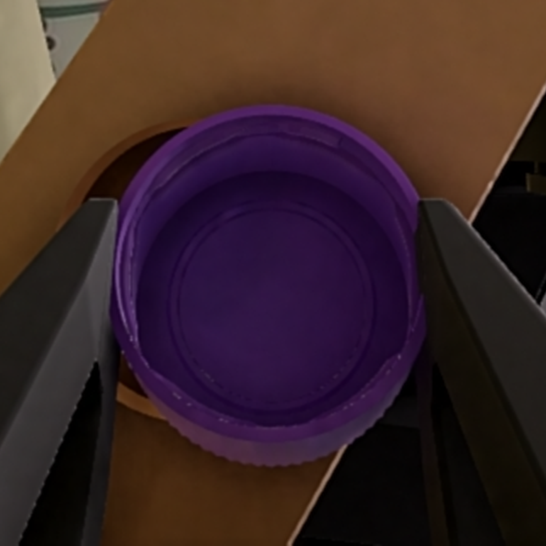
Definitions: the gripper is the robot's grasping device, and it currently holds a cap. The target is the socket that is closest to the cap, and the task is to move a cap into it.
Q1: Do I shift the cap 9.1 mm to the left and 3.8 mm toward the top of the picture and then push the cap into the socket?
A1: No. Tilt the cap's back end 18° toward the bottom of the picture, pivoting on its leading end. Then make that move, and slide it straight in.
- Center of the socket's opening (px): (194, 264)
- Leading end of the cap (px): (271, 304)
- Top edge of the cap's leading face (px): (272, 163)

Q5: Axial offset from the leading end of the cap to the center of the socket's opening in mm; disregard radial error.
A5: Unclear from nearly end-on: probably 9 to 24 mm. A look from the side would help.
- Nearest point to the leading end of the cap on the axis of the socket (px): (187, 267)
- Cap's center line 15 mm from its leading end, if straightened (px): (272, 314)
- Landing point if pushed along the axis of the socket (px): (271, 298)
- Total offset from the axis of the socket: 9.9 mm
